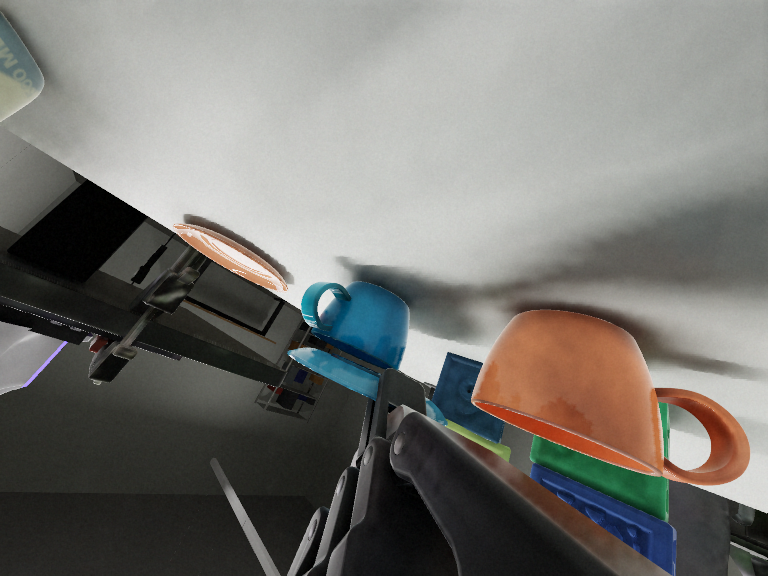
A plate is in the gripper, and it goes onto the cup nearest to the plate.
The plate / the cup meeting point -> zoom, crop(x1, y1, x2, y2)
crop(260, 200, 490, 430)
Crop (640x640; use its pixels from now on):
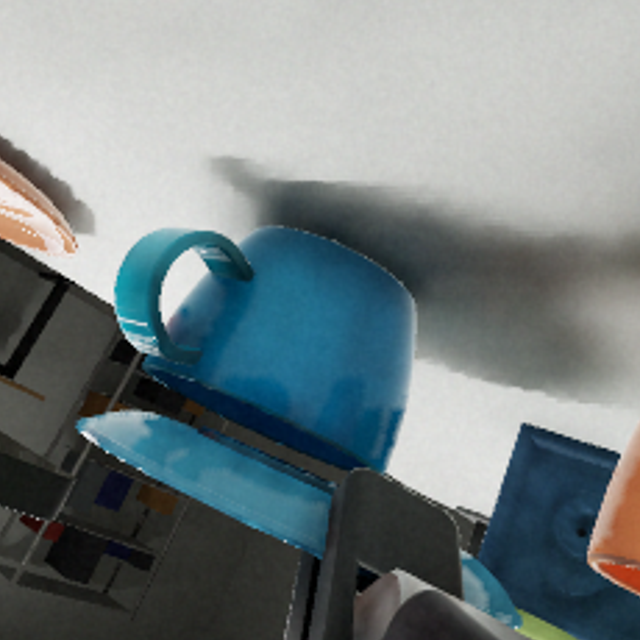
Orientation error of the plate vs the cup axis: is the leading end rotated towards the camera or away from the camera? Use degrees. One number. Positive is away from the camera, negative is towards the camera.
-3.7
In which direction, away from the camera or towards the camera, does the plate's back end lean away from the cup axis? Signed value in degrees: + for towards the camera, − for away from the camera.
-3.7
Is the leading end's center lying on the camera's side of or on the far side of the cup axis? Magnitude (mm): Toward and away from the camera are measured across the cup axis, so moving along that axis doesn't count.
Hard to tell from this view: somewhere between 17.0 mm to the camera's side and 9.0 mm to the far side. I'd look again from closer, or from another side.
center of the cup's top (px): [261, 424]
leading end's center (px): [312, 475]
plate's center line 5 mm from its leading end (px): [303, 497]
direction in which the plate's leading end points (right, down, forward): [0.39, -0.88, 0.28]
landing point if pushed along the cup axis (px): [322, 452]
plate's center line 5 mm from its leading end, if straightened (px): [303, 497]
